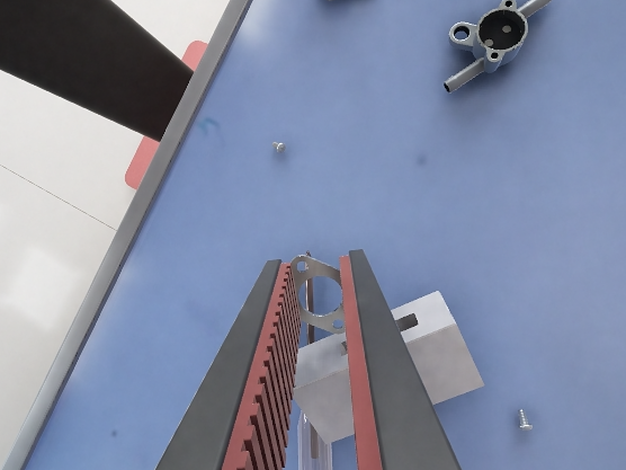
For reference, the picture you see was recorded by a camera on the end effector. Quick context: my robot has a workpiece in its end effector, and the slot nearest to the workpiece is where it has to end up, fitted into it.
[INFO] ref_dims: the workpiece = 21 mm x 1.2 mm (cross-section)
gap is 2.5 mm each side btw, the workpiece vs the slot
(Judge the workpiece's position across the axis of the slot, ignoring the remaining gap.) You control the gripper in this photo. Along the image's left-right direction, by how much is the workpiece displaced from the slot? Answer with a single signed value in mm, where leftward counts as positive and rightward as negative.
+9.1 mm

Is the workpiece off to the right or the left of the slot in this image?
The left

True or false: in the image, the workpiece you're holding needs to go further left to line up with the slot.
False

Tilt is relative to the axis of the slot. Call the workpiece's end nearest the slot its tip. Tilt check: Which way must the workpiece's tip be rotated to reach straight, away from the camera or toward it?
The tip must be rotated 3° away from the camera.

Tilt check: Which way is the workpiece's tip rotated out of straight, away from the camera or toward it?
The tip is rotated 3° toward the camera.

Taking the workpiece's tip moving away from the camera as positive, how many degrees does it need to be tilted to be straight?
3°

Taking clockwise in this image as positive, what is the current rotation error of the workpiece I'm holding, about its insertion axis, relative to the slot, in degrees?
-2°

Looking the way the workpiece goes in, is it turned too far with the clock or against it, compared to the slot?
Against it

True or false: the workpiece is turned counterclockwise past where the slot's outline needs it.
True

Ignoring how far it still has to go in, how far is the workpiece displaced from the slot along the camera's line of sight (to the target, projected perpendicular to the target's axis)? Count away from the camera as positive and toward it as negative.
+6.3 mm
